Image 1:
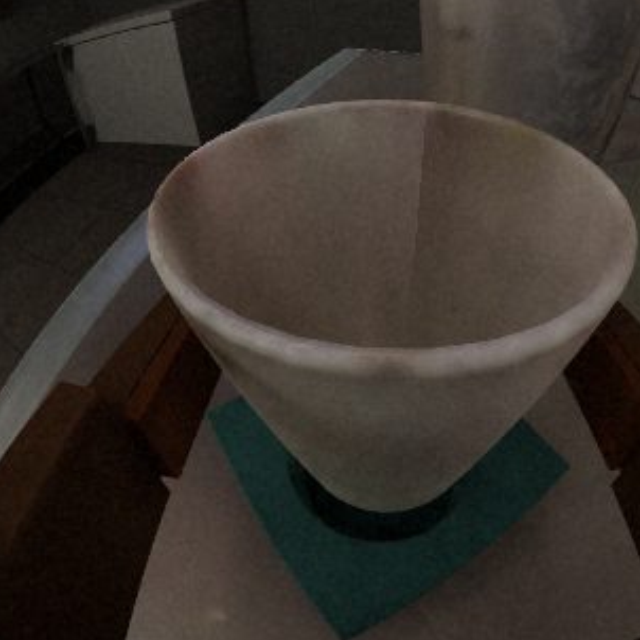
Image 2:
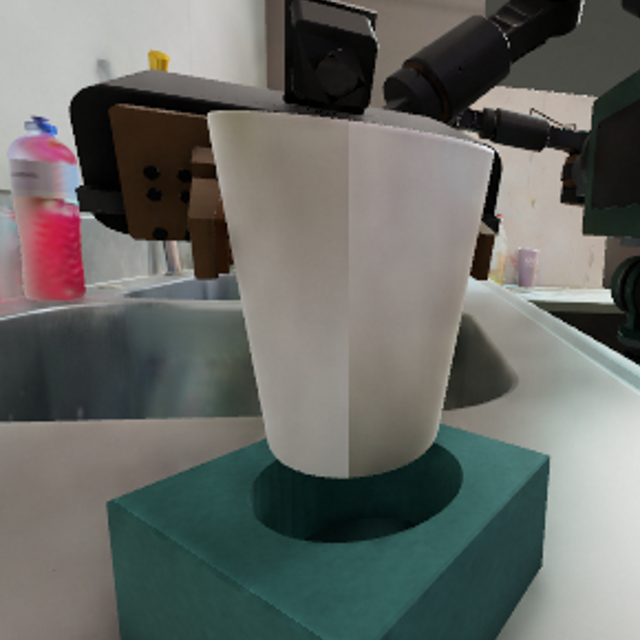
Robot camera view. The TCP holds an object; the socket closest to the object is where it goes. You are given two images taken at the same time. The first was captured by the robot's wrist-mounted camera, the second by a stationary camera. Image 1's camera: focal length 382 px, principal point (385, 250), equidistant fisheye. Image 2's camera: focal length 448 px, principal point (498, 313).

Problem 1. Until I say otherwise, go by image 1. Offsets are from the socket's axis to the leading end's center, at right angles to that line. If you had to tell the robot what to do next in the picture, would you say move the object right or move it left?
I'd say move it left.

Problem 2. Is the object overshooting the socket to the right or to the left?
right

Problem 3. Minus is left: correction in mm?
-2 mm

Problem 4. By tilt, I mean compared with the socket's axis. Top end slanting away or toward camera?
away
